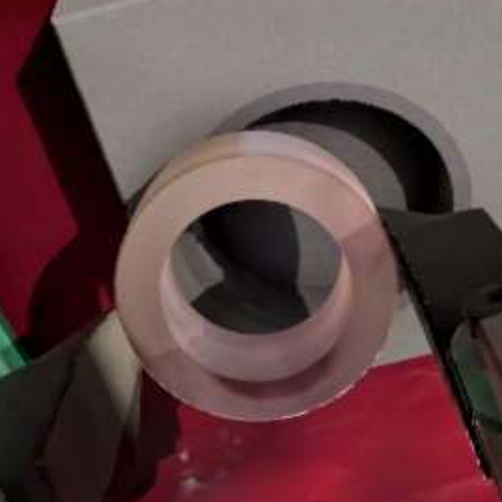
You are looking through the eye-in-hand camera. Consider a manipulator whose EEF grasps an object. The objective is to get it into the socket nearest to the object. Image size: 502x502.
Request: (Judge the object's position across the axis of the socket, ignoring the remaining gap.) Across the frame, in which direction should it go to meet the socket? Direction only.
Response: right
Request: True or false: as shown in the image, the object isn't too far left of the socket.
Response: False
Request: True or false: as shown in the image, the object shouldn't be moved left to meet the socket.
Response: True
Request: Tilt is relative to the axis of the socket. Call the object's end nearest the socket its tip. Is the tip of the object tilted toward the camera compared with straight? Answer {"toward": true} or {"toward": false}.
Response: {"toward": false}
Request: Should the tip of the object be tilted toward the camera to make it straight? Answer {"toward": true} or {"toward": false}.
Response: {"toward": true}
